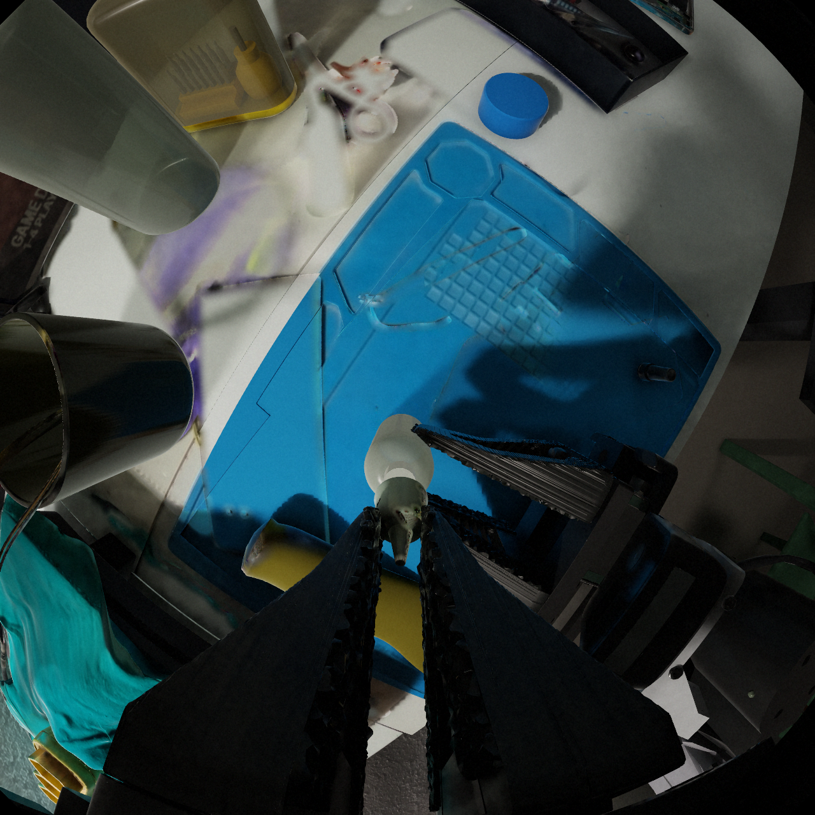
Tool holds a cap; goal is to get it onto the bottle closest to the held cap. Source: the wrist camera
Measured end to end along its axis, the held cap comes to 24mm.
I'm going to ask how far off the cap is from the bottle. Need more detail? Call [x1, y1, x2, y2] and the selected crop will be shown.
[340, 420, 530, 610]
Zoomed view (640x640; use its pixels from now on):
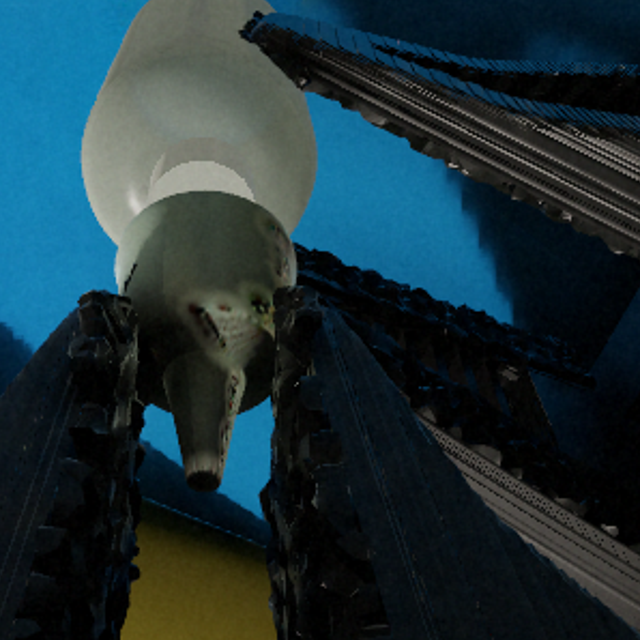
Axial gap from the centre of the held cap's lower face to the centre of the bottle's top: 20 mm
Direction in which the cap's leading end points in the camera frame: [0.00, -0.45, 0.89]
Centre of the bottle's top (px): (201, 213)

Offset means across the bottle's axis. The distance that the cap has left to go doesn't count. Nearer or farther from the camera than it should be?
nearer

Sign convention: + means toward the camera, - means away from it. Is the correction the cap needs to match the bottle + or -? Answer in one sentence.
The correction is -.
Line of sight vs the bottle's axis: 18 degrees

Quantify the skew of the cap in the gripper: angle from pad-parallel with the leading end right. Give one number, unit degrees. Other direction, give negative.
0

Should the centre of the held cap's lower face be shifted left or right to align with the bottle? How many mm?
Left, 1 mm
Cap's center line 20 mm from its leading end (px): (202, 440)

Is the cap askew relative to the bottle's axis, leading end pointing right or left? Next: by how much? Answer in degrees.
Left, 1 degree

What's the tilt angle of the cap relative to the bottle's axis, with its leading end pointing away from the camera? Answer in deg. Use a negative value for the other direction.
-20

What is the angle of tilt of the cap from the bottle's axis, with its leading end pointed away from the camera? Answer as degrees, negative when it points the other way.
-20
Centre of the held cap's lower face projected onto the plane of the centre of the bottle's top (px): (209, 189)
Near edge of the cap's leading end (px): (210, 189)
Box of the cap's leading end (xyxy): [116, 189, 296, 327]
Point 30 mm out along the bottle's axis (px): (194, 336)
